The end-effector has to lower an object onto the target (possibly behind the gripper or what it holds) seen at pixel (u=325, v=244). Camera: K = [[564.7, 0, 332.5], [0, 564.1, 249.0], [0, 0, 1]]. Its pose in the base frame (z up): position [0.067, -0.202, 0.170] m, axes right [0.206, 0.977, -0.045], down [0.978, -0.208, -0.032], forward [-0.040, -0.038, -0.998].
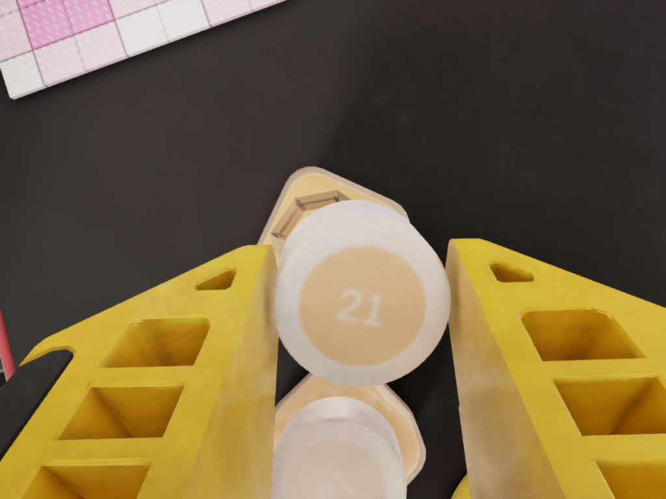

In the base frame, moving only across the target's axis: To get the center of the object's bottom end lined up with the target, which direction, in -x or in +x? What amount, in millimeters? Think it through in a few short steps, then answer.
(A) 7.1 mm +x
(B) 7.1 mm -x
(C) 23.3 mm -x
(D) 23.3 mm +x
Move right ≈ -6.1 mm, along [0.21, 0.98, 0.00]
Move down in the image ≈ -5.9 mm, along [0.98, -0.21, 0.00]
x: -6.1 × 0.21 + -5.9 × 0.98 = -7.1 mm
Final answer: B
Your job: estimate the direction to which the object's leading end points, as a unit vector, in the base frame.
[-0.27, -0.02, -0.96]
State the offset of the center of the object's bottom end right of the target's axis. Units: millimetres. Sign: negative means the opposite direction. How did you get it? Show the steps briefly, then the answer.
Leading end at (354, 274), target at (325, 244)
Gap along the axis ≈ 9.1 mm
Pushed straight on, it lands at (354, 273)
Its miss has a component of 29.5 px right
Scale that way ≈ 4.88 px/mm
Offset = 29.5 / 4.88 = 6.0 mm
Final answer: +6.0
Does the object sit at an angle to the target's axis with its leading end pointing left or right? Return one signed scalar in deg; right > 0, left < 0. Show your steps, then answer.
Leading end at (354, 274)
10 mm back along its center line: (358, 290)
If it were straight, that would be at (353, 274)
The difference has a component of 4.3 px right
At about 5.85 px/mm, that's 4.3 / 5.85 = 0.7 mm
Its rear end leans asin(0.7 / 10) = 4° that way, so its leading end points left
Final answer: -4
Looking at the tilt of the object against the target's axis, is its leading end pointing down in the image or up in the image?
up
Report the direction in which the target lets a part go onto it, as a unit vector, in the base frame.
[0.00, 0.00, -1.00]
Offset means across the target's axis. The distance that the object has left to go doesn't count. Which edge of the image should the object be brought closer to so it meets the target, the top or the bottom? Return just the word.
top
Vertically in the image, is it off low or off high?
Low
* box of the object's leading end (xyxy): [279, 200, 428, 343]
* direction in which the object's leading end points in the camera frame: [-0.03, -0.23, 0.97]
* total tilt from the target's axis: 16°
